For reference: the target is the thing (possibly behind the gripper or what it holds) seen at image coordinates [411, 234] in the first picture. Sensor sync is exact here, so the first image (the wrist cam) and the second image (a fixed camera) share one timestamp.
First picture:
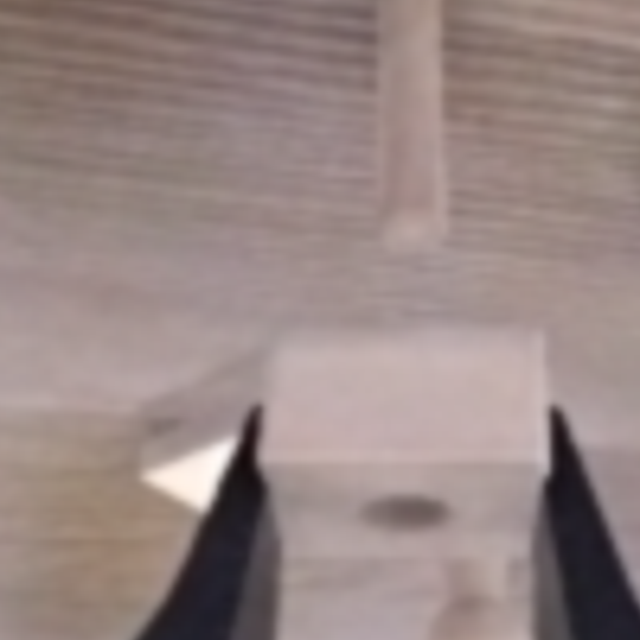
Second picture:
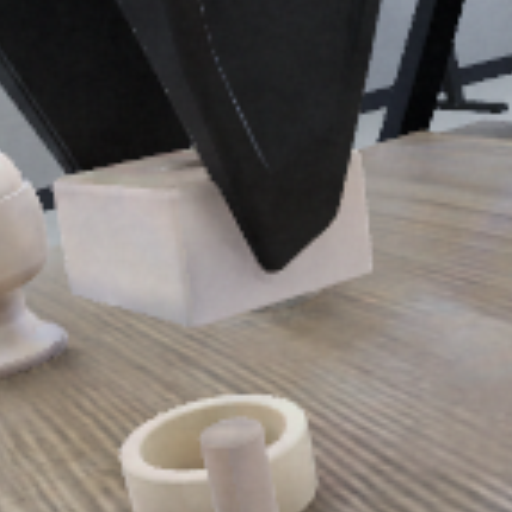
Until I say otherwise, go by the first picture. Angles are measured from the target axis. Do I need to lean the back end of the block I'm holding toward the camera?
Yes.

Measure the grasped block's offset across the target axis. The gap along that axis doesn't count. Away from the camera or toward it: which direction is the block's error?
Away from the camera.

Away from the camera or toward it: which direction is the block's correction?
Toward the camera.

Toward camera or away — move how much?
2.4 mm toward the camera.
